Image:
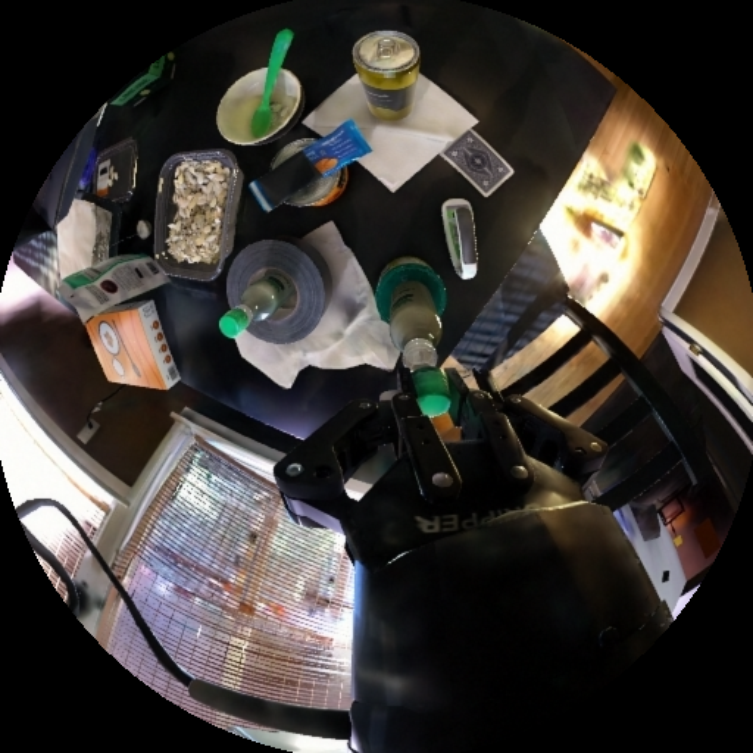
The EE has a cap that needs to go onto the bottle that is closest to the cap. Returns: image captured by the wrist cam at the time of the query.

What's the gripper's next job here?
Tilt the cap's rear end 15° toward the viewer, pivoting on its leading end. Shift the cap 2.8 mm to the left and 1.7 mm away from the viewer. Then slide it straight on.
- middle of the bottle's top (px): (421, 373)
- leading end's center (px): (427, 379)
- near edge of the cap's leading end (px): (425, 366)
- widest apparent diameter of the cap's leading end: 40 px
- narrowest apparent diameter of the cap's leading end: 25 px
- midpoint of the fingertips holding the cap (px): (425, 381)
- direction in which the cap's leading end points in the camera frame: [0.00, -0.76, 0.65]
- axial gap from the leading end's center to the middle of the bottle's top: 9.6 mm
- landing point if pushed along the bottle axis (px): (425, 371)
